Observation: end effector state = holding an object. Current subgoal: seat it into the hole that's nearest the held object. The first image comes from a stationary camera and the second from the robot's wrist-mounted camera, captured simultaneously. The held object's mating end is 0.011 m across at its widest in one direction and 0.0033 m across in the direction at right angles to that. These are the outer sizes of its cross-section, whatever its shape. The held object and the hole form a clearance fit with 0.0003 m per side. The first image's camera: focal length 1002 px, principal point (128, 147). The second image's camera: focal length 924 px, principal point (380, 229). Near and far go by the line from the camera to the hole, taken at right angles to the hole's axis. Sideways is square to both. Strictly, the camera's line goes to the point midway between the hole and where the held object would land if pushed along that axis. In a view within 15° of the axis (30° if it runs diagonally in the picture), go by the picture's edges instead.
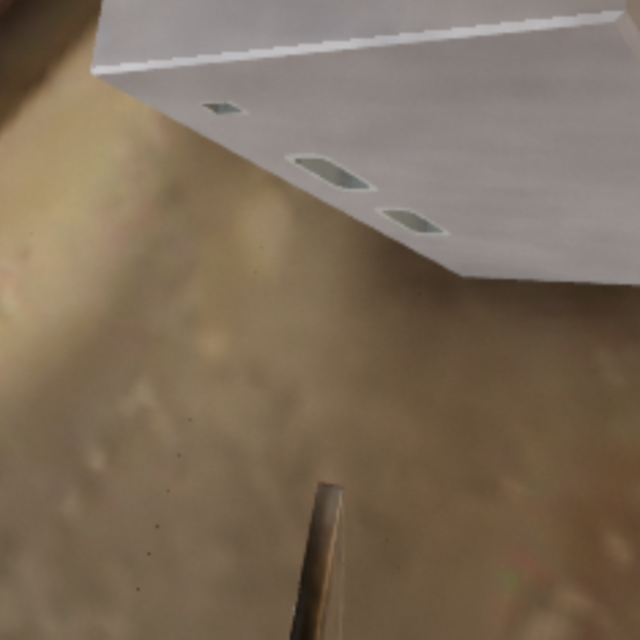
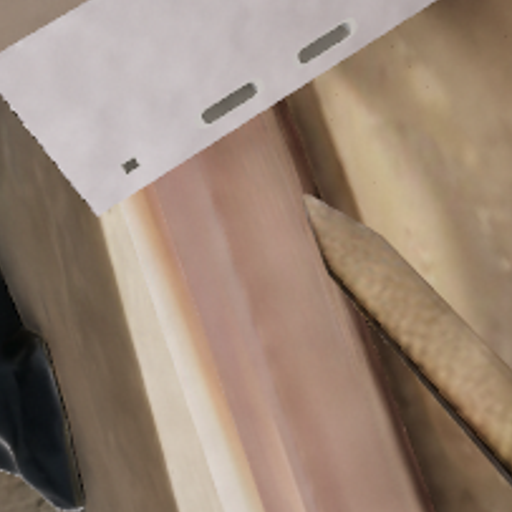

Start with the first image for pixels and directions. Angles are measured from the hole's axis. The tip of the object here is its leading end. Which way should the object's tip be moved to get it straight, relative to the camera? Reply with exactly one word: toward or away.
away

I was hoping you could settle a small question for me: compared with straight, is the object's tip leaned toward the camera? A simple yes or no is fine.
Yes

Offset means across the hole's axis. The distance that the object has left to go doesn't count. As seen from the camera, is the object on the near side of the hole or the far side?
near

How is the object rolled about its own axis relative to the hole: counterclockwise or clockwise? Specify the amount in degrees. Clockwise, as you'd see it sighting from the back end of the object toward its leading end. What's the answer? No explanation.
Clockwise, 13.6°

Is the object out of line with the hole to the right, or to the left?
right

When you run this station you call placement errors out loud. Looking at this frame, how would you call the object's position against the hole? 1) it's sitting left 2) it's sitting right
2

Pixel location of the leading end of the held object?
(331, 484)

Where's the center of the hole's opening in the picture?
(332, 174)

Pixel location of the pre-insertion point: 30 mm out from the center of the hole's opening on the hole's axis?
(299, 479)

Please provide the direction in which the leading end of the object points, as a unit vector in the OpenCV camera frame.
[0.16, -0.97, 0.18]

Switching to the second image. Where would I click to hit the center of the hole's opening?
(229, 102)

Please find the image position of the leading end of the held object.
(304, 198)

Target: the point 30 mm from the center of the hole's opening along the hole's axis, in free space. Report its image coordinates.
(316, 208)

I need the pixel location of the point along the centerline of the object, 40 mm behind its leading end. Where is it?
(466, 375)

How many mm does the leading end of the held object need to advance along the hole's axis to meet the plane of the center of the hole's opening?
30 mm

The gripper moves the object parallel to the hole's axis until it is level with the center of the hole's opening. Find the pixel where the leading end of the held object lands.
(217, 92)

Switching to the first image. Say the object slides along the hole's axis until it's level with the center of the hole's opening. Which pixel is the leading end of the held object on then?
(363, 169)

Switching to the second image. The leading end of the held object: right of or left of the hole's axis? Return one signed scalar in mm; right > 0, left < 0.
-1
